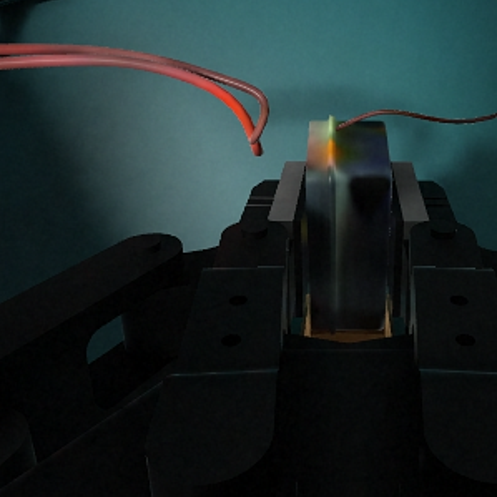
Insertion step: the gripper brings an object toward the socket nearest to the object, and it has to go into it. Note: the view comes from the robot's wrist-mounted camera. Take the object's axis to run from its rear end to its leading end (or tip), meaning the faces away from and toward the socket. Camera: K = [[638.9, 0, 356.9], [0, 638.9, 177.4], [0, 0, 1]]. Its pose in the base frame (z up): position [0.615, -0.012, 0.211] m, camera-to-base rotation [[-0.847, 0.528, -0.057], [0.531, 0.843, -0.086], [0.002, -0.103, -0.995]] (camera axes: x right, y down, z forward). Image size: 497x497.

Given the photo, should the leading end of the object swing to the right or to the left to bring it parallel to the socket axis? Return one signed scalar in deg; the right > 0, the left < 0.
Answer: 0

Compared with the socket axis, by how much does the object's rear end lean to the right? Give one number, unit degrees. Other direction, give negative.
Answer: 0

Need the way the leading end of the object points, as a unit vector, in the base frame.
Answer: [0.42, 0.65, -0.63]

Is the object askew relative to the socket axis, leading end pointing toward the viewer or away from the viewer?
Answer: away

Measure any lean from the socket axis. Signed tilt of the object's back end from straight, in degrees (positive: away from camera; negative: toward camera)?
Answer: -19°

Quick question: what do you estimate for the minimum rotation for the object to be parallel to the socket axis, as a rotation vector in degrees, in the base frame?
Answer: [16, -10, 1]

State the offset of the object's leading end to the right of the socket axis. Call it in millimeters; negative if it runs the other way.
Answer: 0

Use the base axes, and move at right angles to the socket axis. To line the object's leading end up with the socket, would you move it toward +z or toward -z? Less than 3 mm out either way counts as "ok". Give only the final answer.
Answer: ok

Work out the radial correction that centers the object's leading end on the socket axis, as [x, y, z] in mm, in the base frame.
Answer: [-0.3, 0.0, -0.3]

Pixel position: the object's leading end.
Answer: x=346, y=300

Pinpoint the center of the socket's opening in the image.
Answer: x=347, y=319

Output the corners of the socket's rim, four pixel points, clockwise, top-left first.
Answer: x=309, y=294, x=385, y=293, x=393, y=349, x=302, y=349

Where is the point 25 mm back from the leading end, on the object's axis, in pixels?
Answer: x=346, y=223

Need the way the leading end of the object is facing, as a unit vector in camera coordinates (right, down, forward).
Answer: [-0.01, 0.83, 0.55]

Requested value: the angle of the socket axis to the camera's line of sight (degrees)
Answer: 63

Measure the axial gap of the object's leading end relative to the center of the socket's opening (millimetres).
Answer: 5

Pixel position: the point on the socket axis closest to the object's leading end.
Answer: x=347, y=300

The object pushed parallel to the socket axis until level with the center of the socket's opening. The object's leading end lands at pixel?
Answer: x=346, y=319

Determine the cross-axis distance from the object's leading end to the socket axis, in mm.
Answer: 0
